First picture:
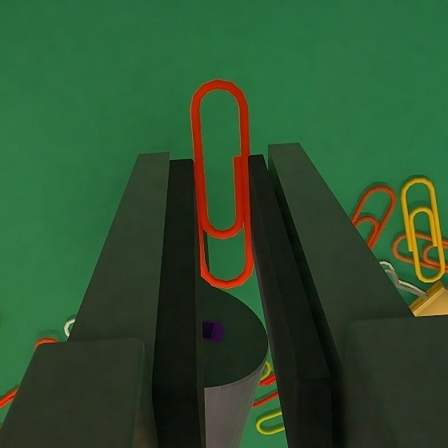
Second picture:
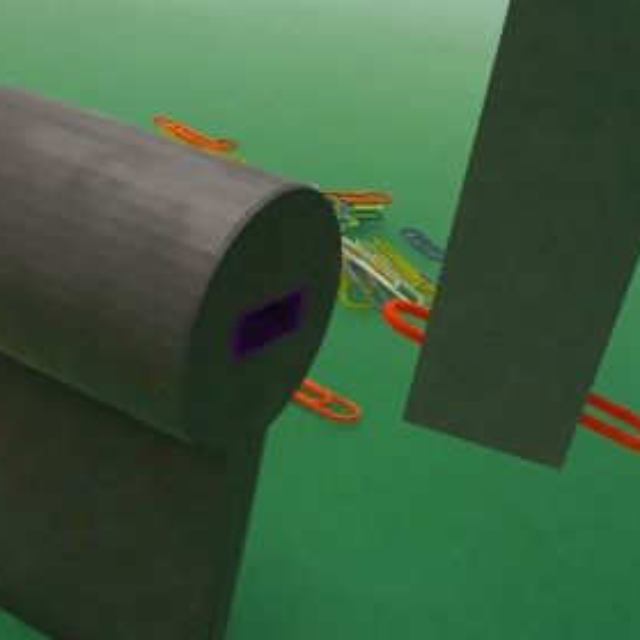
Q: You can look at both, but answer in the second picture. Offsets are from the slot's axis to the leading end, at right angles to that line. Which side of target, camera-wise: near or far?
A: Near.

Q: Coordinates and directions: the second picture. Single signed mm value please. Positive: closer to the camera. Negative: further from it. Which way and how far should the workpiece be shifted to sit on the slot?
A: -8

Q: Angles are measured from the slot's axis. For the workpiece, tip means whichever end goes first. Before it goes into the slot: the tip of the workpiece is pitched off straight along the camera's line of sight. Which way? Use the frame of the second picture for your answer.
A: Toward the lens

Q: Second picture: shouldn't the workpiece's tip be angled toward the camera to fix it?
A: no

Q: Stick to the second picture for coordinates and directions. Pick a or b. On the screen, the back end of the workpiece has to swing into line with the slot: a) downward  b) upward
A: b

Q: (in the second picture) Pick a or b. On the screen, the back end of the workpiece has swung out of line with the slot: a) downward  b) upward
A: a

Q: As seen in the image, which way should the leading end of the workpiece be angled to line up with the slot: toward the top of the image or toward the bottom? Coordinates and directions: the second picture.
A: bottom

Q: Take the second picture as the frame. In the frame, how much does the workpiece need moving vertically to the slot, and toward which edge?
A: 5 mm, toward the bottom edge
